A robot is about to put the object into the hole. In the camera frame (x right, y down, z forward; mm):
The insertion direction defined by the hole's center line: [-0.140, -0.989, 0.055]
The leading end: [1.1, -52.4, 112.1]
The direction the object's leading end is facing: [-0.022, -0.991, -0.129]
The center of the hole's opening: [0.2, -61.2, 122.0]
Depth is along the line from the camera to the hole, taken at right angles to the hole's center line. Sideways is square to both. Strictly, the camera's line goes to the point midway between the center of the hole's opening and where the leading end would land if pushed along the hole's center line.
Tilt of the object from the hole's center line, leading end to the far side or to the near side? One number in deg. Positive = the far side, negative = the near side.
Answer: -10
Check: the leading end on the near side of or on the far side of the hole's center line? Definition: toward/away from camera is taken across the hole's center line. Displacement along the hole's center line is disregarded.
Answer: near side
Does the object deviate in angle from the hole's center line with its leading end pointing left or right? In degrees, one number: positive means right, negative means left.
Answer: 8
